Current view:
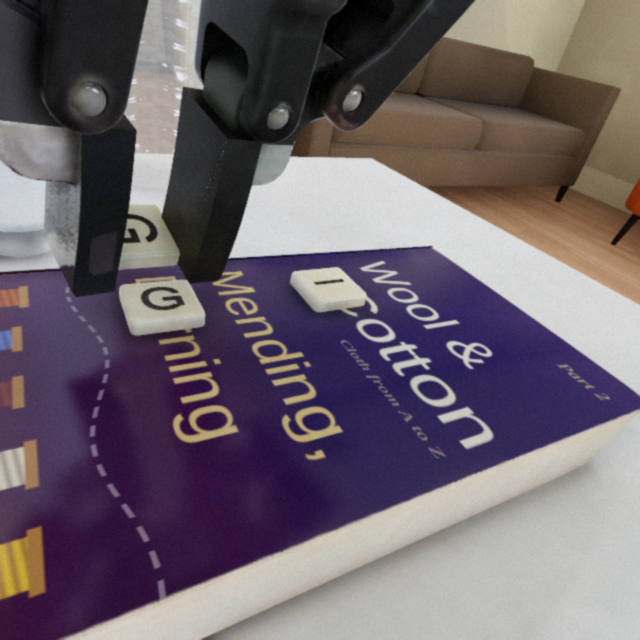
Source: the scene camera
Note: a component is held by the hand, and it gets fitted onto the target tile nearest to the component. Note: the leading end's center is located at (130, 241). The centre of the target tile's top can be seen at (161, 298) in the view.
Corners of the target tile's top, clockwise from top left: (117, 283), (188, 277), (207, 313), (130, 323)
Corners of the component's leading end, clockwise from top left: (78, 215), (155, 215), (179, 265), (100, 271)
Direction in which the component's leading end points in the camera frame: [-0.42, 0.62, 0.66]
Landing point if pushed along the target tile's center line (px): (132, 292)
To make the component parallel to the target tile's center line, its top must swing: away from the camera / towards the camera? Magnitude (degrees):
16 degrees away
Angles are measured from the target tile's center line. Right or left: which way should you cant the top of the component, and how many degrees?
Left, 10 degrees
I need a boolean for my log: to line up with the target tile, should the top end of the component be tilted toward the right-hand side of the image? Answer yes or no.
no
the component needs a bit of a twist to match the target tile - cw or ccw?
cw
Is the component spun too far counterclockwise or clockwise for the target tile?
Counterclockwise
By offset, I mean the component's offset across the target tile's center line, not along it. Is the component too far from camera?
Yes
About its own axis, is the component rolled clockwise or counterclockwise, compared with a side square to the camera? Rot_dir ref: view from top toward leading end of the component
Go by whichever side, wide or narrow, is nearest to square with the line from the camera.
Counterclockwise
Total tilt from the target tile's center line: 19 degrees
